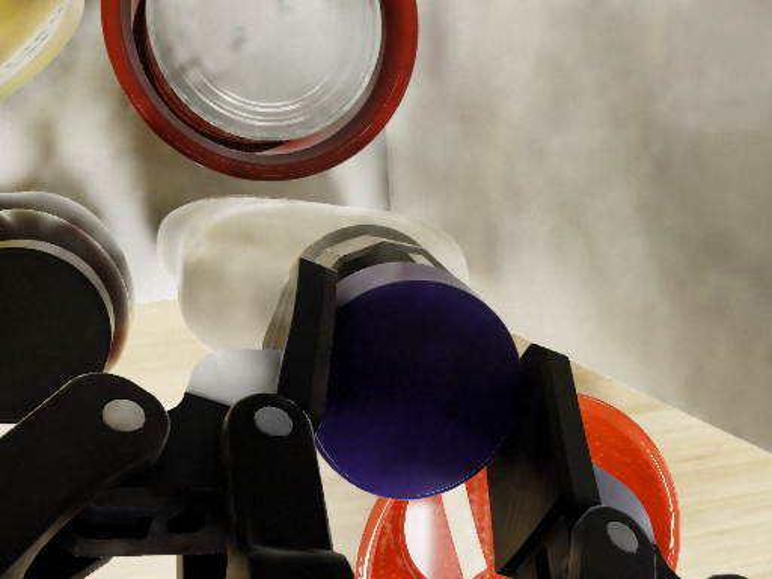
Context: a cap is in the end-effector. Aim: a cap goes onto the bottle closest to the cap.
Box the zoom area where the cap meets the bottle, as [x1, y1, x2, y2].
[170, 150, 590, 570]
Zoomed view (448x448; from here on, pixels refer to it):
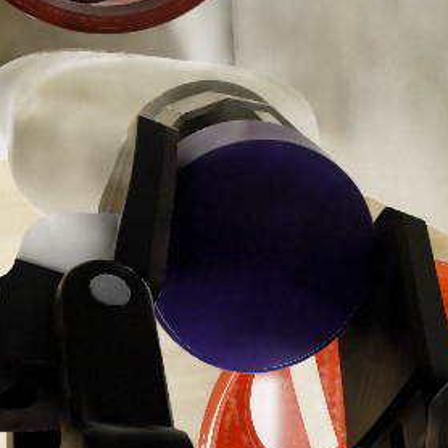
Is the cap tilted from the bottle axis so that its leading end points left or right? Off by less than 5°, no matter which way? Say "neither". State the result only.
right
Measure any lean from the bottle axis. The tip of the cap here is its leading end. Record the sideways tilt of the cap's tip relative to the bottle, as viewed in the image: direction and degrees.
Right, 9°
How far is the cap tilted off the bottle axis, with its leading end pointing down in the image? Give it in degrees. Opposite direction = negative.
-2
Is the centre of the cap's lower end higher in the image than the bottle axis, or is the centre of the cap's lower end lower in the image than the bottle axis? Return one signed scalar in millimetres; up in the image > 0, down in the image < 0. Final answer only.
-5.3
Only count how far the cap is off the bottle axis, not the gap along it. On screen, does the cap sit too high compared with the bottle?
No
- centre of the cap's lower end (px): (243, 230)
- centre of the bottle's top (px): (231, 190)
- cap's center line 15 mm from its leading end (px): (258, 255)
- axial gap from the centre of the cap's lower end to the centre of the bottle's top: 10.6 mm
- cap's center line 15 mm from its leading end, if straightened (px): (271, 251)
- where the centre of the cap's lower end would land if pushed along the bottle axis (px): (226, 217)
